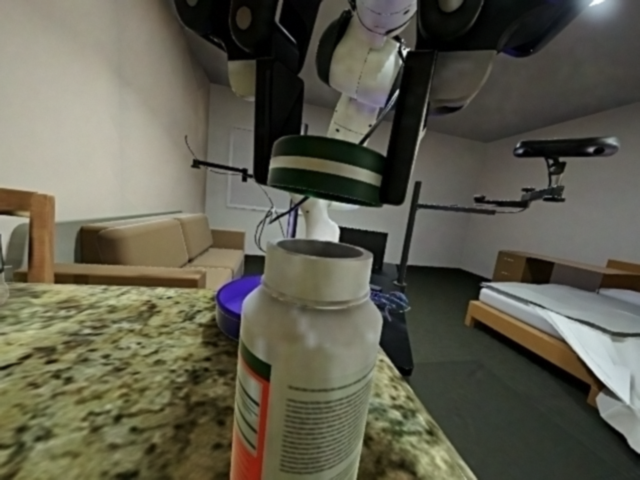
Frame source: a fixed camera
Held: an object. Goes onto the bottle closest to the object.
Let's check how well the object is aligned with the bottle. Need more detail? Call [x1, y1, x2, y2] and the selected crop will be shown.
[220, 100, 430, 310]
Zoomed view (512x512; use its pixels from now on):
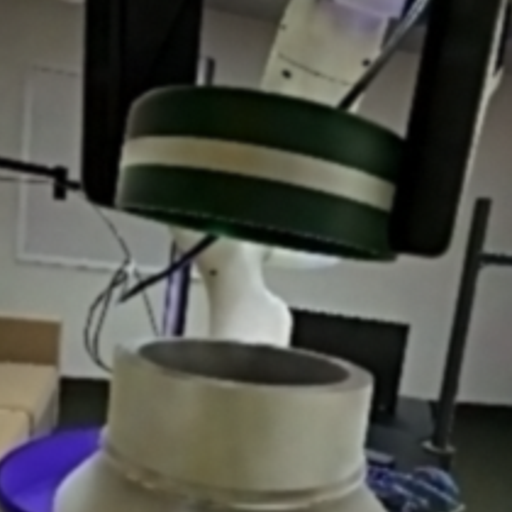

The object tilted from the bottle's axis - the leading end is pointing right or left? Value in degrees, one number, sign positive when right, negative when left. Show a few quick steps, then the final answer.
Leading end at (256, 236)
10 mm back along its center line: (269, 165)
If it were straight, that would be at (264, 164)
The difference has a component of 5.0 px right
At about 7.16 px/mm, that's 5.0 / 7.16 = 0.7 mm
Its back end leans asin(0.7 / 10) = 4° that way, so its leading end points left
Answer: -4

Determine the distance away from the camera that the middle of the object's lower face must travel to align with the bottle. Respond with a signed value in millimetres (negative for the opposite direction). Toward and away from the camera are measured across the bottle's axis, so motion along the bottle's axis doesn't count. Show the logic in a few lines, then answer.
Leading end at (256, 236), bottle at (244, 359)
Gap along the axis ≈ 17.8 mm
Pushed straight on, it lands at (241, 359)
Its miss has a component of 0.2 px towards the camera
Scale that way ≈ 1.23 px/mm
Offset = 0.2 / 1.23 = 0.2 mm
Answer: 0.2

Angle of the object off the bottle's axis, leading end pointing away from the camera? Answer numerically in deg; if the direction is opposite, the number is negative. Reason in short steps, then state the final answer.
Leading end at (256, 236)
10 mm back along its center line: (269, 165)
If it were straight, that would be at (264, 164)
The difference has a component of 0.2 px away from the camera
At about 1.28 px/mm, that's 0.2 / 1.28 = 0.2 mm
Its back end leans asin(0.2 / 10) = 1° that way, so its leading end points towards the camera
Answer: -1

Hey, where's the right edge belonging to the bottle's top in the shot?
(371, 374)

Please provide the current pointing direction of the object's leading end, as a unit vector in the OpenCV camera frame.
[-0.19, 0.97, 0.13]
